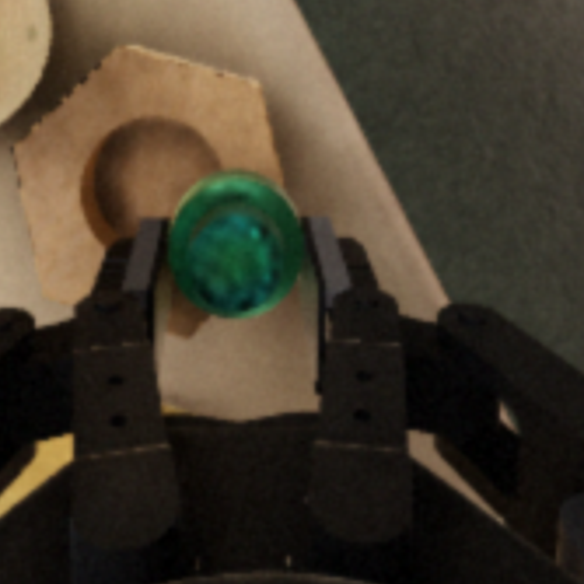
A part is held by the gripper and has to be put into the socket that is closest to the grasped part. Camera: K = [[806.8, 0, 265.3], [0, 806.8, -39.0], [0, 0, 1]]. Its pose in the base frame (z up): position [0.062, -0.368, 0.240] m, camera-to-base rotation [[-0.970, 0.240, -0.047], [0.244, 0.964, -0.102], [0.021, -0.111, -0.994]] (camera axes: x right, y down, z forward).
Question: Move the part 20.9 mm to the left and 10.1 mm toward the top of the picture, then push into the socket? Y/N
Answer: Yes. It's already straight, so go ahead.
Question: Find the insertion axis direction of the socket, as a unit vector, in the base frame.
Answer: [0.00, 0.00, -1.00]
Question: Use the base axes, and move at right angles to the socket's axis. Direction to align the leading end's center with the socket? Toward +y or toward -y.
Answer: -y
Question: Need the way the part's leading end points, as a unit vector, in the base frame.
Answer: [0.01, -0.01, -1.00]
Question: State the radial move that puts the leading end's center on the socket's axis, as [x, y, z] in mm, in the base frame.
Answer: [17.8, -14.9, 0.0]
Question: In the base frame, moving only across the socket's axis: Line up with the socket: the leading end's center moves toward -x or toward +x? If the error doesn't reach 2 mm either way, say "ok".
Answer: +x
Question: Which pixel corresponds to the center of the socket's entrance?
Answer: [153, 190]
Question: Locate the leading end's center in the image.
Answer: [236, 233]
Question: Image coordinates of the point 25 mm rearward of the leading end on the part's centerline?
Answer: [235, 259]
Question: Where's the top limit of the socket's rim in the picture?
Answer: [154, 116]
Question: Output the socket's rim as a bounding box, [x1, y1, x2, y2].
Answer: [80, 116, 225, 264]
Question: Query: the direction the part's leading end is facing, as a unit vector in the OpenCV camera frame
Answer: [-0.03, 0.11, 0.99]
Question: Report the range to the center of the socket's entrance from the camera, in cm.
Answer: 21.2 cm
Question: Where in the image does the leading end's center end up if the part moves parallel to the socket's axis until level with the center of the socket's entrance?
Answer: [236, 231]
